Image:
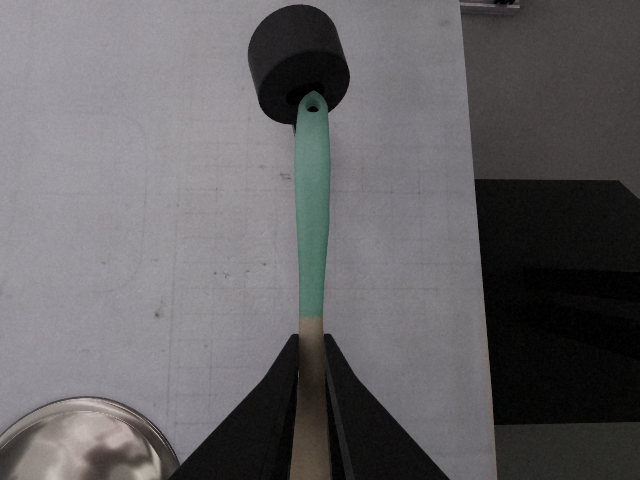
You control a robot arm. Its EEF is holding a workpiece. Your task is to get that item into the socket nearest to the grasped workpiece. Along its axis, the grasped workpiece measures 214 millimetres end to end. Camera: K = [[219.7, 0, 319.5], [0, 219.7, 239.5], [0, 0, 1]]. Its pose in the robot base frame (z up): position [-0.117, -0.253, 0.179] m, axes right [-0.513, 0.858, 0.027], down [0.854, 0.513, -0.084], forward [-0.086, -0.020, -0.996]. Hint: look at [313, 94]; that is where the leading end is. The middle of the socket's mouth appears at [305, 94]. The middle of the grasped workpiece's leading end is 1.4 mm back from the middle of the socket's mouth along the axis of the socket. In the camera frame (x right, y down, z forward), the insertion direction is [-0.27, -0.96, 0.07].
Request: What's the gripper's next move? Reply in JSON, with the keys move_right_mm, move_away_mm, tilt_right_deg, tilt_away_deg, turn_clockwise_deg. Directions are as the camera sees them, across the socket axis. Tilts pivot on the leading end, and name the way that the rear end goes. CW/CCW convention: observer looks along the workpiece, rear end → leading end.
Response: {"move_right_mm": -4.1, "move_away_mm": -0.1, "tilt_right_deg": 15, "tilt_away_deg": 3, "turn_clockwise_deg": 0}
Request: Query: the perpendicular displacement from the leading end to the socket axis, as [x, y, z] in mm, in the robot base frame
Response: [3.0, -2.8, -0.7]
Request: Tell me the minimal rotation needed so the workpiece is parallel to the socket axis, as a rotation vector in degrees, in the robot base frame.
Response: [0, 0, 16]
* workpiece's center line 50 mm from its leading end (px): [313, 191]
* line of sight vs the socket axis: 53 degrees
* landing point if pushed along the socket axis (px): [313, 92]
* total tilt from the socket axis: 16 degrees
